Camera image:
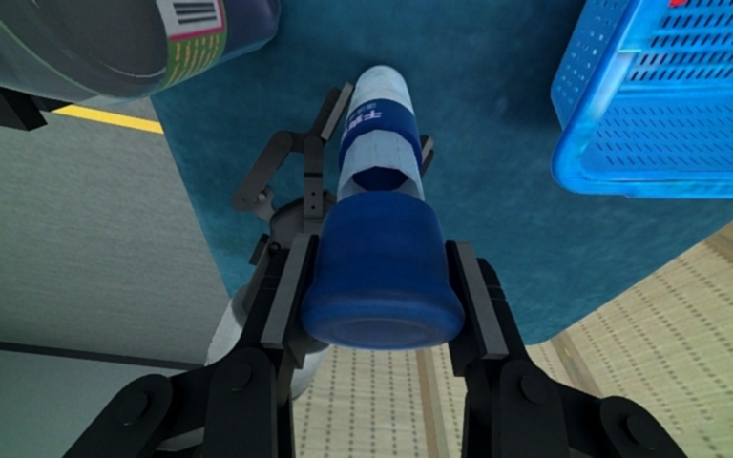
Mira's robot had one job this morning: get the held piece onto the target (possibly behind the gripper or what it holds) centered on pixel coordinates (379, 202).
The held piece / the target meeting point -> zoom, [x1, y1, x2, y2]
[200, 80, 500, 380]
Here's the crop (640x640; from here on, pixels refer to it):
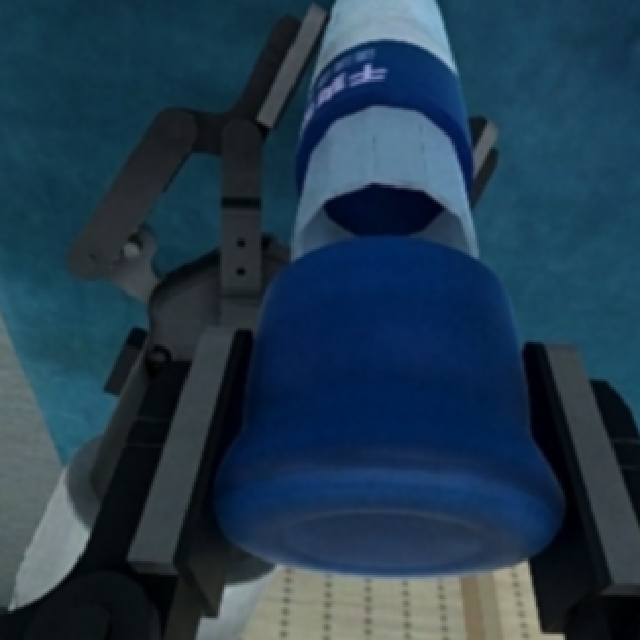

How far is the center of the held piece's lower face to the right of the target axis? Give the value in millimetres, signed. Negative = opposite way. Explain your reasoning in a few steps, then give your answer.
Leading end at [384, 326], target at [382, 262]
Gap along the axis ≈ 19.5 mm
Pushed straight on, it lands at [385, 262]
Its miss has a component of 2.5 px right
Scale that way ≈ 4.76 px/mm
Offset = 2.5 / 4.76 = 0.5 mm
Answer: 0.5

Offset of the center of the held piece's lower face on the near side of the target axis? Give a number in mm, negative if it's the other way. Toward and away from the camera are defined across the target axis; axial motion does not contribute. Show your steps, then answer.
Leading end at [384, 326], target at [382, 262]
Gap along the axis ≈ 19.5 mm
Pushed straight on, it lands at [385, 262]
Its miss has a component of 0.1 px to the far side
Scale that way ≈ 3.84 px/mm
Offset = 0.1 / 3.84 = 0.0 mm
Answer: 0.0

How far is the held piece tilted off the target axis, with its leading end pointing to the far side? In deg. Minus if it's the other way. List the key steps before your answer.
If it were straight, the held piece would be seen about 43° from end-on
It's seen about 53° from end-on
Its tail end leans 53 - 43 = 10° to the far side, so its leading end points to the near side
Answer: -10

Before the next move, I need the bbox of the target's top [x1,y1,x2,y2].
[289, 176, 478, 330]

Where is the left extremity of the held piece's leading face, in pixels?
[262, 324]

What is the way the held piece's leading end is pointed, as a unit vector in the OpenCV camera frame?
[0.04, -0.79, 0.61]

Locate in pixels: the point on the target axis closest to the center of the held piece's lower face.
[381, 326]
